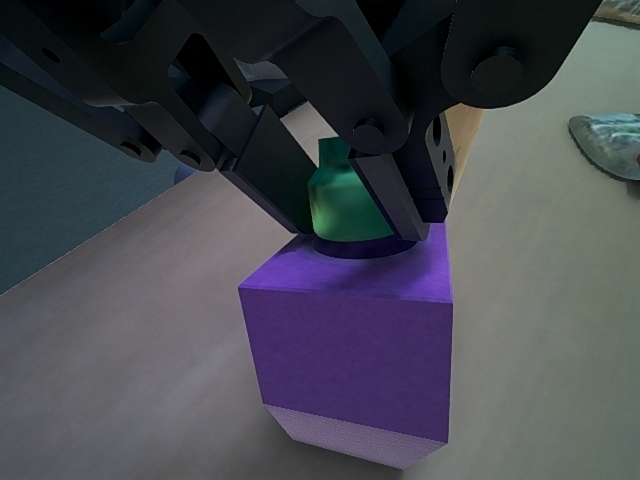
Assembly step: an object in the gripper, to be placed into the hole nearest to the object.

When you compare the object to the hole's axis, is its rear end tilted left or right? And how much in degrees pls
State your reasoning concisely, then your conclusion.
Leading end at (363, 224)
10 mm back along its center line: (359, 194)
If it were straight, that would be at (360, 194)
The difference has a component of 1.9 px left
At about 3.25 px/mm, that's 1.9 / 3.25 = 0.6 mm
Its rear end leans asin(0.6 / 10) = 3° that way, so its leading end points right
=> 3° left
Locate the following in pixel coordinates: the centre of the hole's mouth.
(363, 238)
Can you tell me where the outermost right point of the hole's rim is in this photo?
(417, 234)
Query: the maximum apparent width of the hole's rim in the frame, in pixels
107
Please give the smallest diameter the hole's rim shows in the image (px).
36
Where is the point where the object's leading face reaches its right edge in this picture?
(413, 218)
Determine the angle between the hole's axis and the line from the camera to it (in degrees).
70
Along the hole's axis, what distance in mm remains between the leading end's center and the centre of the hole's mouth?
4.8 mm
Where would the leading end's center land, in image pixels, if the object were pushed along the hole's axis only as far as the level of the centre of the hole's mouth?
(363, 238)
